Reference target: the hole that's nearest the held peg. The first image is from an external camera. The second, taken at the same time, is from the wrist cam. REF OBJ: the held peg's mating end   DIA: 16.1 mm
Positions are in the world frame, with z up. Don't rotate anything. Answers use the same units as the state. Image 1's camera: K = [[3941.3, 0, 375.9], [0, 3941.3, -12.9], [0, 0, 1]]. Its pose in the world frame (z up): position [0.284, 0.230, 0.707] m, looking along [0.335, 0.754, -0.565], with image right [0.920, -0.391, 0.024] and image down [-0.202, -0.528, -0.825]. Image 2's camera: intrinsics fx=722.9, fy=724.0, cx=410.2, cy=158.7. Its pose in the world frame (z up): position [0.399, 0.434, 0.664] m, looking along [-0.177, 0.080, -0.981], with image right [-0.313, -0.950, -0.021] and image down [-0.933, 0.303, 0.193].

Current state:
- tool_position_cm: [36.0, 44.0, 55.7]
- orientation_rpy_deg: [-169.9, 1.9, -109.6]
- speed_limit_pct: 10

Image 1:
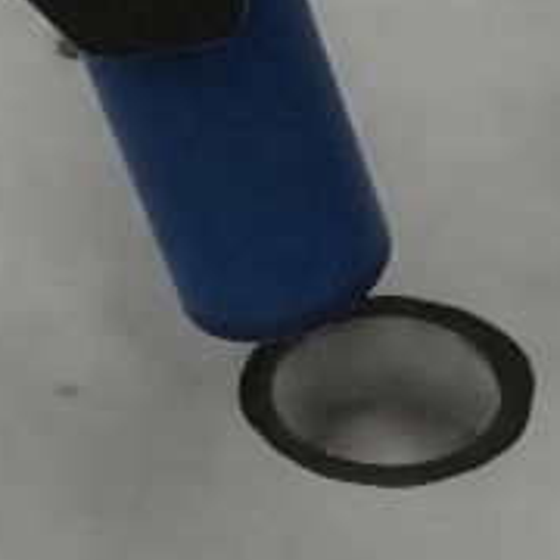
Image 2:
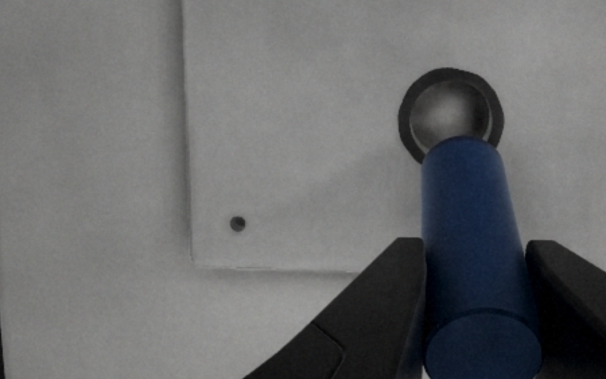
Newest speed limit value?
10%

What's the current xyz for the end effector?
[36.0, 44.0, 55.7]

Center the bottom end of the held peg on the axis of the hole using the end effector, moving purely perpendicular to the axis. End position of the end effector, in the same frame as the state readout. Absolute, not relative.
[36.8, 43.9, 55.7]
